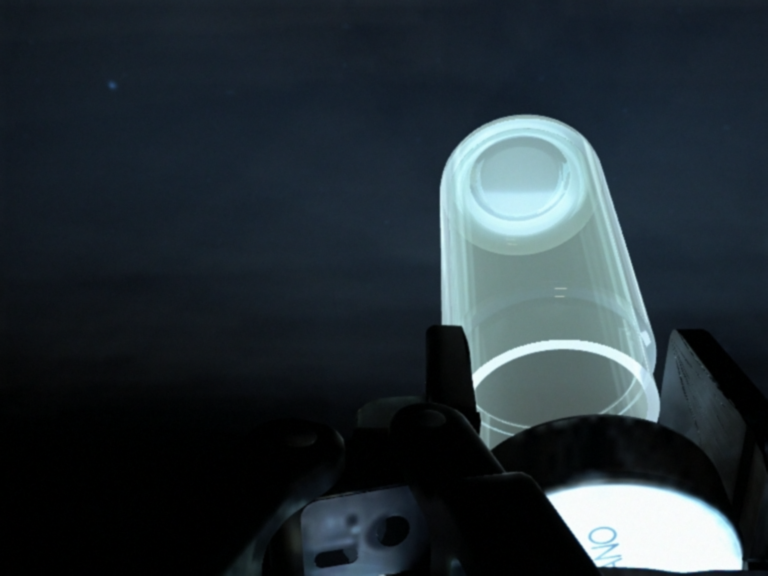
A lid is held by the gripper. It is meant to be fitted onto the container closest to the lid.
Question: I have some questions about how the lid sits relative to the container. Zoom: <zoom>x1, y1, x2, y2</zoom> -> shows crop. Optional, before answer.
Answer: <zoom>348, 156, 768, 576</zoom>
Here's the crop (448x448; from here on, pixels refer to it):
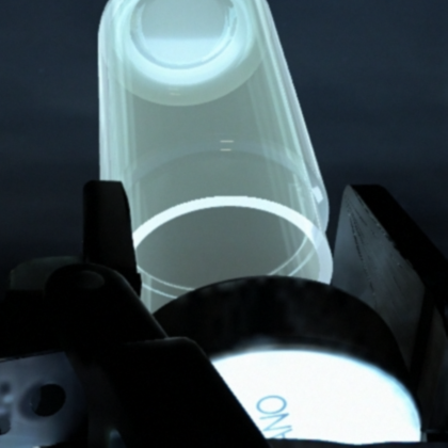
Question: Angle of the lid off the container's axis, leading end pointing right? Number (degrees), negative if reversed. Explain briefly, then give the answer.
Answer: Leading end at (254, 376)
10 mm back along its center line: (265, 428)
If it were straight, that would be at (263, 430)
The difference has a component of 2.0 px right
At about 6.85 px/mm, that's 2.0 / 6.85 = 0.3 mm
Its tail end leans asin(0.3 / 10) = 2° that way, so its leading end points left
Answer: -2
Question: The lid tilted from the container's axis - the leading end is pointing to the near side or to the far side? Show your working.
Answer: If it were straight, the lid would be seen about 52° from end-on
It's seen about 50° from end-on
Its tail end leans 52 - 50 = 2° to the near side, so its leading end points to the far side
Answer: Far side
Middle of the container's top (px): (221, 277)
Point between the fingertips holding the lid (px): (226, 230)
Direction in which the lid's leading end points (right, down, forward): [0.03, -0.57, 0.82]
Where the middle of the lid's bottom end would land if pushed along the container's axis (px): (238, 275)
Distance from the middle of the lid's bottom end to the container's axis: 2.9 mm
